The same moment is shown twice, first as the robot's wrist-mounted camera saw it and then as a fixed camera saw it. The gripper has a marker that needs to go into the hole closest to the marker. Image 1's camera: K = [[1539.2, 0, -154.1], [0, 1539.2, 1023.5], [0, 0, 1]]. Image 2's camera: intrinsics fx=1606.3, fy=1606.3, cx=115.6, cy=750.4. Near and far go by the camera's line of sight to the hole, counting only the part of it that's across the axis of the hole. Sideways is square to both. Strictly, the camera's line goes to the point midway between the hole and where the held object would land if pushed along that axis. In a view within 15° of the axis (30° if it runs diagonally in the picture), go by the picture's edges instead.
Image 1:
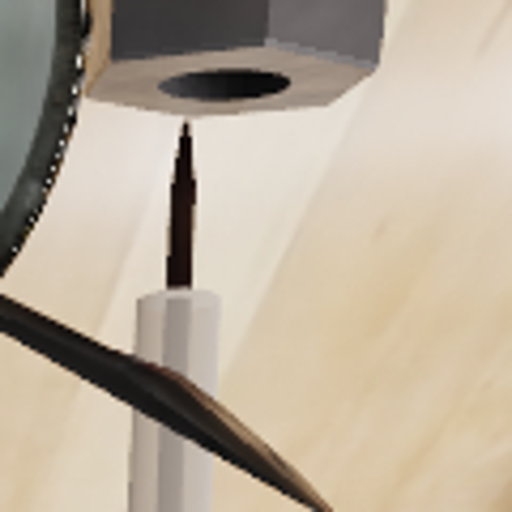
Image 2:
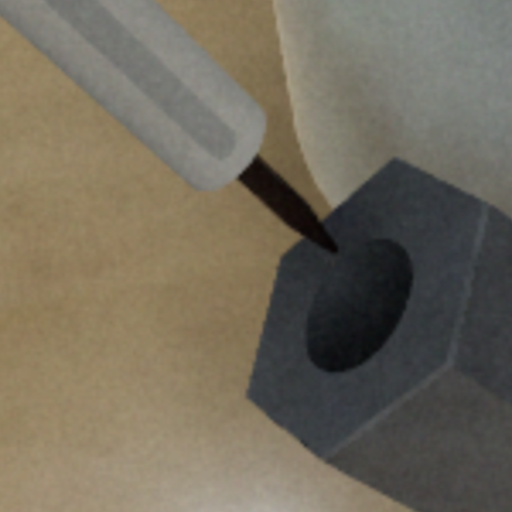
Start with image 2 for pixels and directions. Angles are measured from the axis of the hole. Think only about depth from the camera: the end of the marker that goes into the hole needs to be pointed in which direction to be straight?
Toward the camera
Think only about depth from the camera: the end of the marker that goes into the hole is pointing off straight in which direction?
Away from the camera
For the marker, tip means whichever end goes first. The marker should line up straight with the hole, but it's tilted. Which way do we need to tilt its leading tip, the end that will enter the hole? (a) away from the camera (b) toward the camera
b
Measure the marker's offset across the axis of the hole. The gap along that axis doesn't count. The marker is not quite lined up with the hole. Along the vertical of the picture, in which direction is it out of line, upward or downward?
Upward
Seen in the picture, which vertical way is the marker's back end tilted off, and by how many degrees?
Up, 7°
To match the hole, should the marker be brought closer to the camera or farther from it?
Closer
